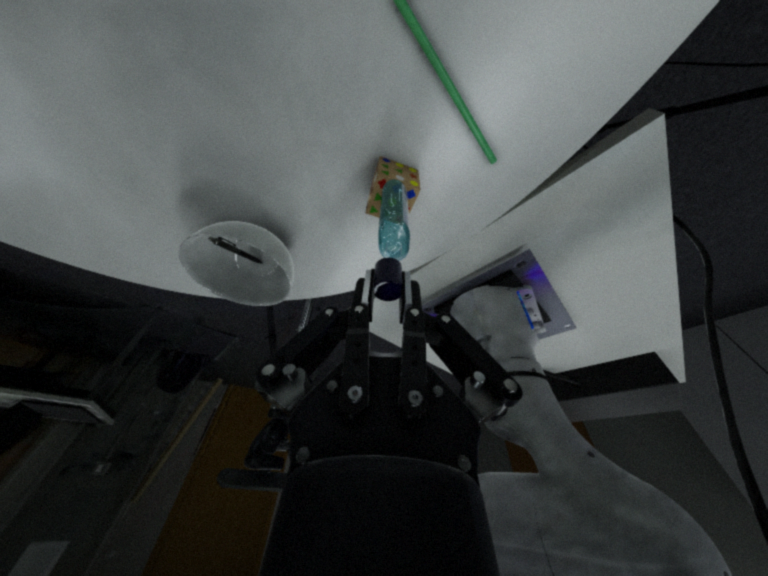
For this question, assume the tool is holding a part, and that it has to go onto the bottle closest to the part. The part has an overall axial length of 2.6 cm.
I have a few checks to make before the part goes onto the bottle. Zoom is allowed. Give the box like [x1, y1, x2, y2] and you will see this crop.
[320, 220, 440, 340]
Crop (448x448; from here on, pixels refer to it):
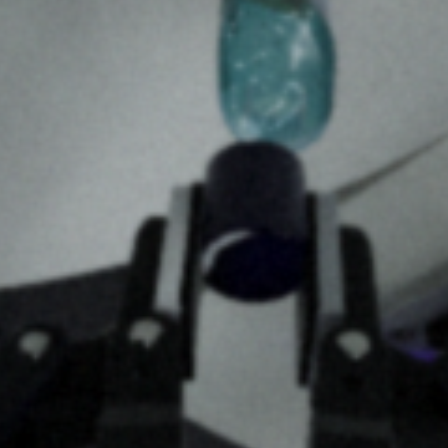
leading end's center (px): (255,178)
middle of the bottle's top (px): (274,93)
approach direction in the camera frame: [0.03, -0.75, 0.66]
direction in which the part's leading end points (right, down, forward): [0.01, -0.74, 0.68]
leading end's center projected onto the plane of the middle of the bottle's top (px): (257,68)
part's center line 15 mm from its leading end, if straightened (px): (253,228)

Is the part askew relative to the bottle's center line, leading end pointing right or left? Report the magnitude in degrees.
1 degree left

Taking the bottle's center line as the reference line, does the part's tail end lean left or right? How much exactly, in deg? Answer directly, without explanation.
1 degree right

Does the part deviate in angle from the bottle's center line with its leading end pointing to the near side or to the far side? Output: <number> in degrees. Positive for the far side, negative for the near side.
2

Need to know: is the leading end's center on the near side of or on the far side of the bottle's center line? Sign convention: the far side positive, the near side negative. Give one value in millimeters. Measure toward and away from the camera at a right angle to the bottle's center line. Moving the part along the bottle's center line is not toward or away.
-8

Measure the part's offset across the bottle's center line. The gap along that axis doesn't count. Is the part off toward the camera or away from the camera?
toward the camera
